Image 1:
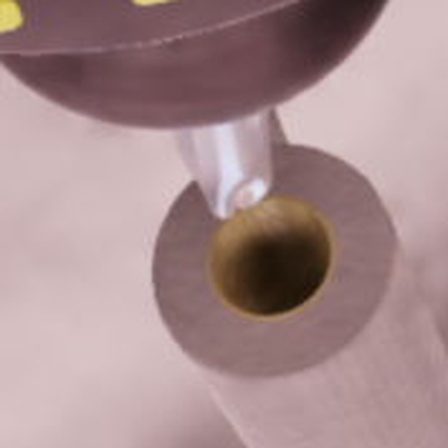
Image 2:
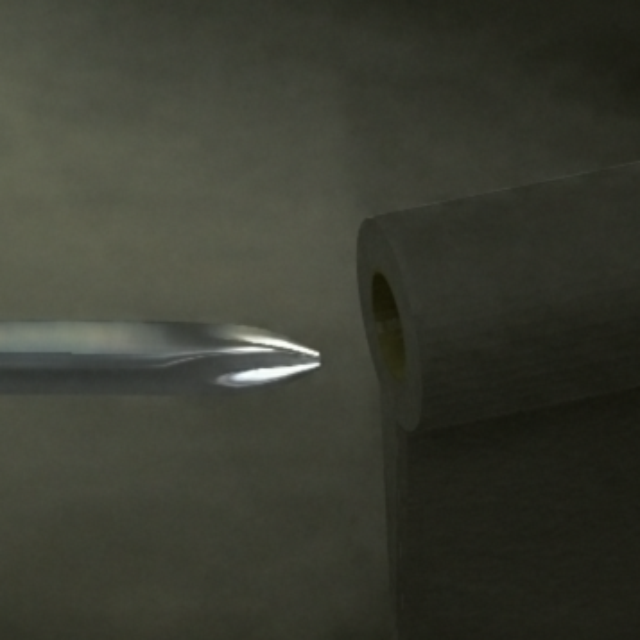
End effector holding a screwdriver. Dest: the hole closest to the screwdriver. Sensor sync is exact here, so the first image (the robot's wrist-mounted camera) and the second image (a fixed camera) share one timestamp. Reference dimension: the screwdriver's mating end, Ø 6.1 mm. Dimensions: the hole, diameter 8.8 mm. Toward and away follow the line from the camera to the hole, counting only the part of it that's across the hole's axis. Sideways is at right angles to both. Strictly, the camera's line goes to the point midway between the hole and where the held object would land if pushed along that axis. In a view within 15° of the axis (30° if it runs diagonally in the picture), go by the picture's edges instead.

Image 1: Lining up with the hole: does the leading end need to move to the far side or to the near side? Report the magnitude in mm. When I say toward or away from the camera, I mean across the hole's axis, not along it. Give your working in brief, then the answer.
Image 1: leading end at [234, 204], hole at [270, 256]
Image 2: leading end at [318, 360], hole at [388, 324]
Let g be the gap along the axis, d the offset away from image 1's camera, and s the offset to the right in image 1
s ≈ -0.4 mm
In image 1 it looks 4.3 mm out along the axis: 0.46 g + 0.89 d = 4.3
In image 2 it looks 6.0 mm out along the axis: 0.97 g + 0.11 d + 0.19 s = 6.0
Solving: g = 6.1 mm, d = 1.7 mm
So: 1.7 mm to the near side

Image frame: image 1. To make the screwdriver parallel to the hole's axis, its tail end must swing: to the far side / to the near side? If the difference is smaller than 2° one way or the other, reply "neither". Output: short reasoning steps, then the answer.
Leading end at [234, 204]
20 mm back along its center line: [214, 93]
If it were straight, that would be at [158, 65]
The difference has a component of 48.5 px to the near side
At about 13.79 px/mm, that's 48.5 / 13.79 = 3.5 mm
Its tail end leans asin(3.5 / 20) = 10° that way, so its leading end points to the far side
So: Far side

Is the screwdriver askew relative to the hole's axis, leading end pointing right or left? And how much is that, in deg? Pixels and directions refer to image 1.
6° left
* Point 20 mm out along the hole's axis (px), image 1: [200, 127]
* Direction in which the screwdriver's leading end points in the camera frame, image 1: [0.09, 0.53, 0.84]
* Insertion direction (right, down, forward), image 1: [0.26, 0.61, 0.75]
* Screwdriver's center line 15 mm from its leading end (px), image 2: [134, 358]
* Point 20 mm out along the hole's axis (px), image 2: [147, 374]
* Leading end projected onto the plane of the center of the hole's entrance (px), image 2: [390, 345]
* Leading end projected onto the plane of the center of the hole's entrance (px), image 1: [254, 240]

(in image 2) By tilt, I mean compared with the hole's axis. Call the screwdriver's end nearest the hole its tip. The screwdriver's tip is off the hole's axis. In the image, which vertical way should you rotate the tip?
Up

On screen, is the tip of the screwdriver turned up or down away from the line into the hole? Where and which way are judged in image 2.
down

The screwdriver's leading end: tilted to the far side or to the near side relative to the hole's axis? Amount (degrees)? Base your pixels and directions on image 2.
0°

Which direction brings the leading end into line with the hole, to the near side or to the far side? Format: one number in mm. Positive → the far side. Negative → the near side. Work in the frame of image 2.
-0.5

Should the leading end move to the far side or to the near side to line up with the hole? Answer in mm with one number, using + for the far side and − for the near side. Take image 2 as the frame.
-0.5
